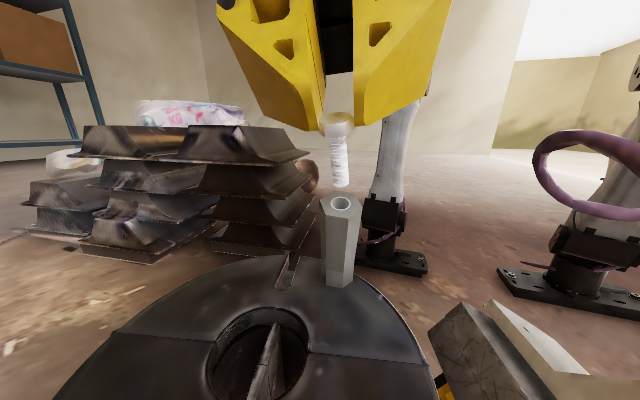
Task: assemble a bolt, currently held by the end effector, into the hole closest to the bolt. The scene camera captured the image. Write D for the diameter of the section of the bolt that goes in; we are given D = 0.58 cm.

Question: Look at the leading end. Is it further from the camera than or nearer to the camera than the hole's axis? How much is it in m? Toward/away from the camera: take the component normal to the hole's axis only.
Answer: 0.002 m further
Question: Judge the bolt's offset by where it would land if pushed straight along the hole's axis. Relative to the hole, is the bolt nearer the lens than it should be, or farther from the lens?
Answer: Farther
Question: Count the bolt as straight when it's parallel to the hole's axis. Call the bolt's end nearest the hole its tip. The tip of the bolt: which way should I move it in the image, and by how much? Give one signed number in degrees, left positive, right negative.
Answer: 6.7°
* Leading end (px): [341, 183]
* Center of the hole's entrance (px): [340, 203]
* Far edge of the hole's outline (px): [340, 197]
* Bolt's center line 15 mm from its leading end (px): [337, 146]
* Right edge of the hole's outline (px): [349, 203]
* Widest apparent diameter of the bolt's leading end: 16 px
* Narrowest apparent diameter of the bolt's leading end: 9 px
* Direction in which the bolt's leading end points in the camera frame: [0.14, 0.76, 0.64]
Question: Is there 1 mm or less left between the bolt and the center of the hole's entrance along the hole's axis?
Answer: No
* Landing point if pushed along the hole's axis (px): [340, 200]
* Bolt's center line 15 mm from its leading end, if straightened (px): [343, 146]
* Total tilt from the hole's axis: 6.8°
